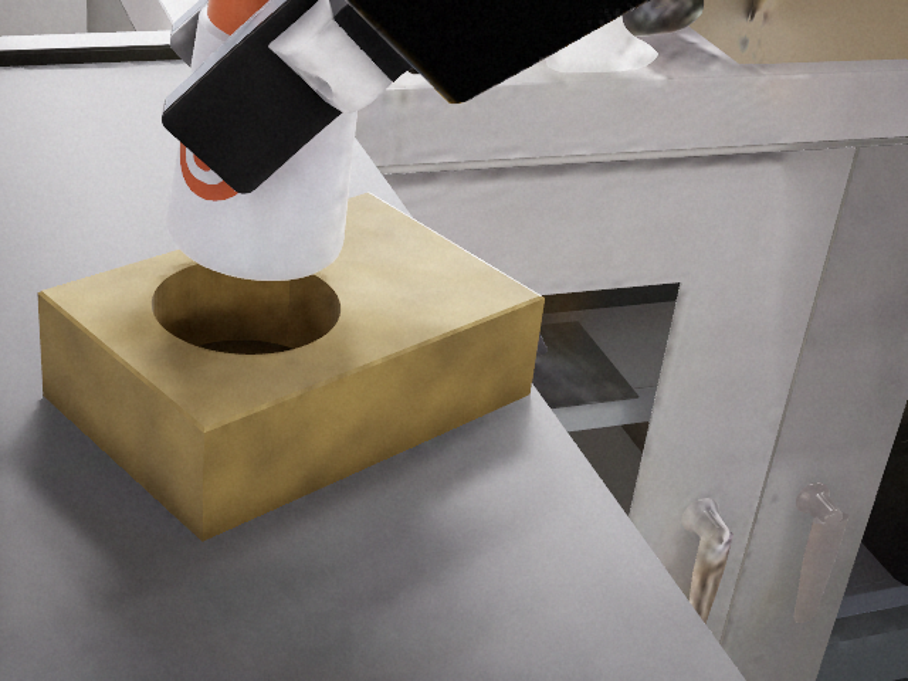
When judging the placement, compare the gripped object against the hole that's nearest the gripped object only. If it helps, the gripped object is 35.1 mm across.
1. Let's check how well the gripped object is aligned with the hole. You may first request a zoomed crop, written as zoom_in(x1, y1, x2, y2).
zoom_in(100, 130, 480, 510)
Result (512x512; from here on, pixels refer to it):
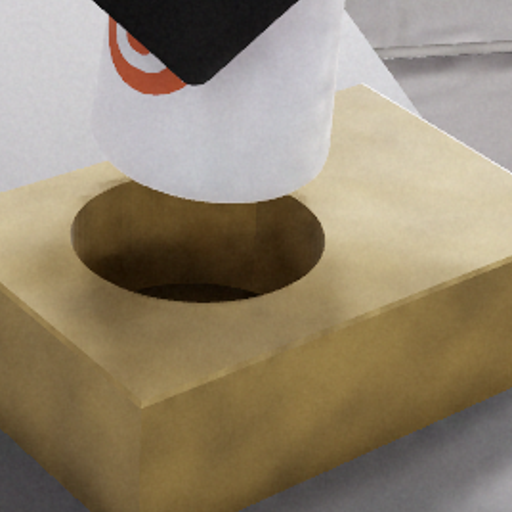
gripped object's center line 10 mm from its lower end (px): (216, 89)
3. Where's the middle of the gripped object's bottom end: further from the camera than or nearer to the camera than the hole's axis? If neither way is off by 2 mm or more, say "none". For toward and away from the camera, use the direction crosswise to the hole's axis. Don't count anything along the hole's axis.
further
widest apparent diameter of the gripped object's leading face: 234 px
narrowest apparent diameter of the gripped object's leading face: 112 px
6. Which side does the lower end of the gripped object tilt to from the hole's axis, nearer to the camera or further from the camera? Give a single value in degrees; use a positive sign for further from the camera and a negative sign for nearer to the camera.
1
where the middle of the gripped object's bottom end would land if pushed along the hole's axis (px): (207, 192)
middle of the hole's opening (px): (198, 234)
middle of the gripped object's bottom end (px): (208, 148)
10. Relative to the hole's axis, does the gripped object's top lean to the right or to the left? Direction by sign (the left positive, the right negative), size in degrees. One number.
-5
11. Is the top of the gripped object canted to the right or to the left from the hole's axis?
right
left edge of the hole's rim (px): (70, 229)
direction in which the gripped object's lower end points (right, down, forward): [-0.19, 0.83, 0.52]
